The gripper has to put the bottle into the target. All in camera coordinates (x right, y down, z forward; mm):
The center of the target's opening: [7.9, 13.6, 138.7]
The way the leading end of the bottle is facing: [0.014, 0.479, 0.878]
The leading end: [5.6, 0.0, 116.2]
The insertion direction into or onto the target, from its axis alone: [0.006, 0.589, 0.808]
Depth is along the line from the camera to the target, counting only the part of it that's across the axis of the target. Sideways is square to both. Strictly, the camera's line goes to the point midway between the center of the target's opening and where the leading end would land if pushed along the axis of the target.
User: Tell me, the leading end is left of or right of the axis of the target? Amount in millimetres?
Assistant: left, 1.9 mm
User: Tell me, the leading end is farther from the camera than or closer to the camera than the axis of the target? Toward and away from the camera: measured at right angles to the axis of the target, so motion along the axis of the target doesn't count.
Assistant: closer
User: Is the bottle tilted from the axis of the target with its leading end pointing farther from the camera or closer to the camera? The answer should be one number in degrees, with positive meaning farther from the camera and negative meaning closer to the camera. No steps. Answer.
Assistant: 7
